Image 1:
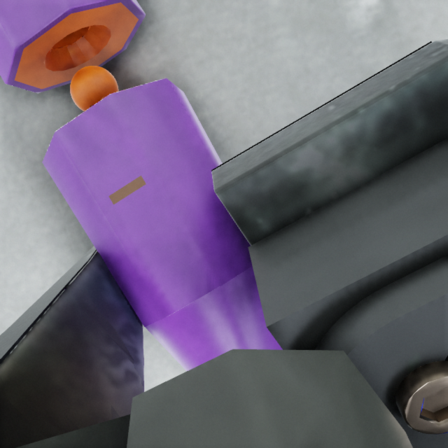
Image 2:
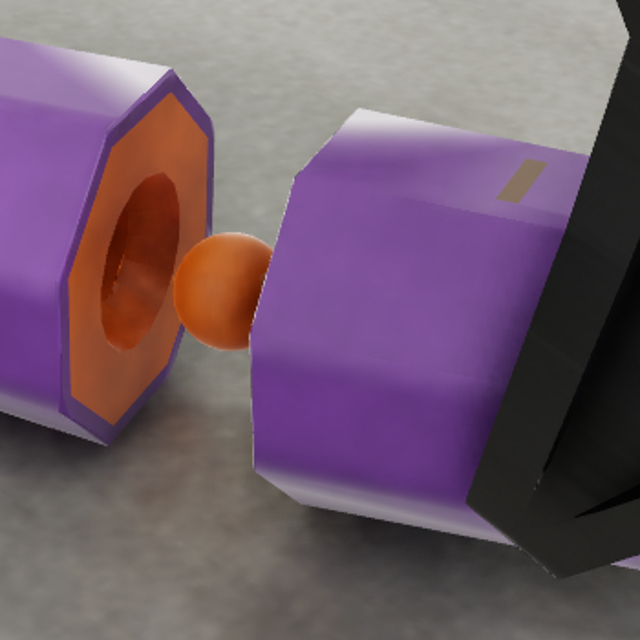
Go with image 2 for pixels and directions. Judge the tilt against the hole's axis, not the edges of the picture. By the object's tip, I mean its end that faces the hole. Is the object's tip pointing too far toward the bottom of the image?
Yes
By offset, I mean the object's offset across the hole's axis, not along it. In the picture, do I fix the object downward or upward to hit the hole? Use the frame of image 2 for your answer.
Fix it upward in the picture.
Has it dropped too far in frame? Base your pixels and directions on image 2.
Yes
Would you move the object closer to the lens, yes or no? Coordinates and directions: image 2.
No
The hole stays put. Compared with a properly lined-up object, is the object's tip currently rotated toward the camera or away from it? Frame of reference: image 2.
The tip is rotated 3° away from the camera.
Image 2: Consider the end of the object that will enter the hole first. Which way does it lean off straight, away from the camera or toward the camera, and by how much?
Away from the camera, 3°
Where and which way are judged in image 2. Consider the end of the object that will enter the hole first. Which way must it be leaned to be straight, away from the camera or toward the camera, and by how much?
Toward the camera, 3°
